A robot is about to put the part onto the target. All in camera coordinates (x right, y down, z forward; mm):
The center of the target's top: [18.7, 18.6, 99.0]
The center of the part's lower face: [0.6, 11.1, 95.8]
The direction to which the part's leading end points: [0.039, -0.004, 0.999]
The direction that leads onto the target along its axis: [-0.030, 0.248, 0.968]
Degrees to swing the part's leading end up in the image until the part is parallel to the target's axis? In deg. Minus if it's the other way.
-15

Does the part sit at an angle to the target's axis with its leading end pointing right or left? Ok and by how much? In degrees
right, 4°

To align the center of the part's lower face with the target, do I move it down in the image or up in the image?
down

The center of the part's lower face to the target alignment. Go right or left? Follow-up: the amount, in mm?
right, 18.2 mm
